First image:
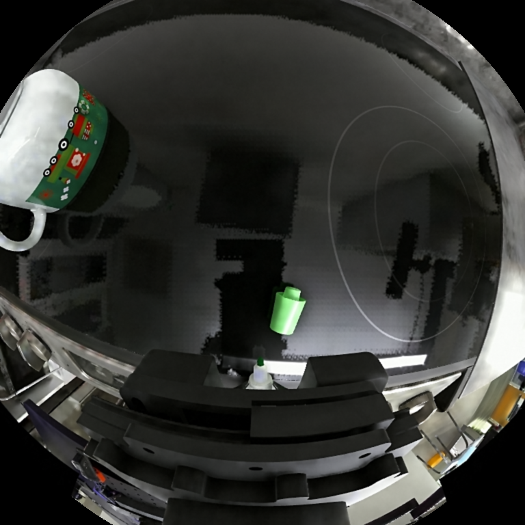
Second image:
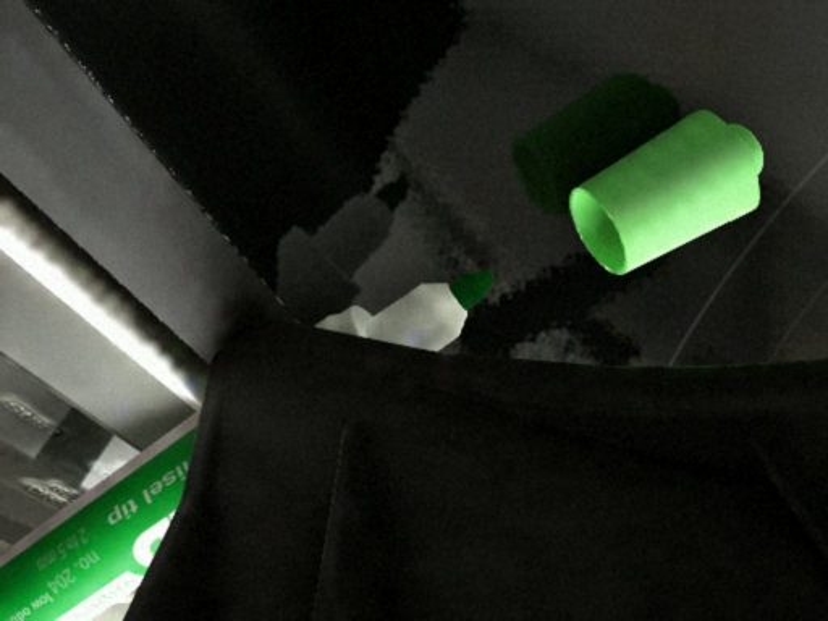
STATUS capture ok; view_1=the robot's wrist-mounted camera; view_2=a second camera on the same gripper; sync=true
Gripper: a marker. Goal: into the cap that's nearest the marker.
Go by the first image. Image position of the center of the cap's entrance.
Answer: [281, 329]
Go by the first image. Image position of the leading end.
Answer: [260, 357]
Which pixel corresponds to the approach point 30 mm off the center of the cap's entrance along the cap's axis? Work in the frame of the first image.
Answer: [269, 366]
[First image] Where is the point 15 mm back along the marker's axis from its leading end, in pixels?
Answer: [260, 374]
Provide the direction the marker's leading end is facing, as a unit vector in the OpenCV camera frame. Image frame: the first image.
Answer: [0.00, -0.98, -0.20]
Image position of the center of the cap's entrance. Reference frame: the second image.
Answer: [597, 232]
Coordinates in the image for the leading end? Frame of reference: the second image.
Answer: [492, 273]
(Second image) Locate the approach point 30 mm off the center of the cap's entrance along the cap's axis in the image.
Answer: [434, 324]
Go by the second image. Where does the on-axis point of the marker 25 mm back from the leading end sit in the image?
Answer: [352, 371]
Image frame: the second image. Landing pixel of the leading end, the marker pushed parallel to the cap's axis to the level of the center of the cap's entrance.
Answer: [613, 204]
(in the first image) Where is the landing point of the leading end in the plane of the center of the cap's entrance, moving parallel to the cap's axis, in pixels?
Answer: [268, 329]
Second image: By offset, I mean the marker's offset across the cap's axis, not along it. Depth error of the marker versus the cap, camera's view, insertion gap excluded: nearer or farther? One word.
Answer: nearer
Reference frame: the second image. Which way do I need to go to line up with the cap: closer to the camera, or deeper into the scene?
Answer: Deeper into the scene.
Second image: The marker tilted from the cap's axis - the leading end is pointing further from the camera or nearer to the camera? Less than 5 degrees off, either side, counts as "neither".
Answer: Nearer
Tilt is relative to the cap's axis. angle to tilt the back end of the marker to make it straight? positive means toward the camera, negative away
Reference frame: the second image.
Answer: +16°
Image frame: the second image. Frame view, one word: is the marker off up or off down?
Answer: up
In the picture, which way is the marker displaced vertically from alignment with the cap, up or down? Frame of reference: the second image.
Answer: Up
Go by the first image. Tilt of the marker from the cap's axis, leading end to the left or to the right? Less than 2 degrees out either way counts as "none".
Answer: Left
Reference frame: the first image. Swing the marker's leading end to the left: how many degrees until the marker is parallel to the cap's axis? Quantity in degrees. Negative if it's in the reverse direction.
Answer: -13
